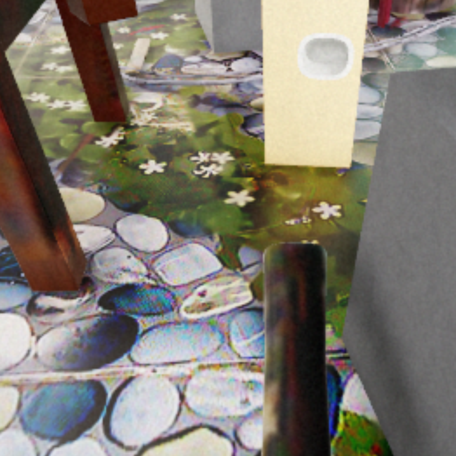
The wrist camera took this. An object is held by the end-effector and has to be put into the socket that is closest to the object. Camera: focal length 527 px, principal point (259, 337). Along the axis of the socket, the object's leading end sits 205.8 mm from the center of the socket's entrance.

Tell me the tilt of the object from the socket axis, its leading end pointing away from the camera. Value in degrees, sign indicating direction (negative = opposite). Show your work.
Leading end at (295, 254)
50 mm back along its center line: (295, 350)
If it were straight, that would be at (284, 333)
The difference has a component of 17.7 px away from the camera
At about 1.64 px/mm, that's 17.7 / 1.64 = 10.8 mm
Its rear end leans asin(10.8 / 50) = 12° that way, so its leading end points toward the camera
So: -12

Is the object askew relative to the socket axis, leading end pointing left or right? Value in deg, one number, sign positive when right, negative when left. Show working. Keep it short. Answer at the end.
Leading end at (295, 254)
50 mm back along its center line: (295, 350)
If it were straight, that would be at (284, 333)
The difference has a component of 13.4 px right
At about 2.46 px/mm, that's 13.4 / 2.46 = 5.4 mm
Its rear end leans asin(5.4 / 50) = 6° that way, so its leading end points left
So: -6

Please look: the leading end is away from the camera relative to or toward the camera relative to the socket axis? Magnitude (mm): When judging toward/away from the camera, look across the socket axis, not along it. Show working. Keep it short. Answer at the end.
Leading end at (295, 254), socket at (325, 57)
Gap along the axis ≈ 205.8 mm
Pushed straight in, it lands at (319, 75)
Its miss has a component of 18.6 px away from the camera
Scale that way ≈ 1.48 px/mm
Offset = 18.6 / 1.48 = 12.6 mm
So: 12.6 mm away
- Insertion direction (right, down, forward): [0.13, -0.73, 0.67]
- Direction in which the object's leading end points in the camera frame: [0.03, -0.87, 0.49]
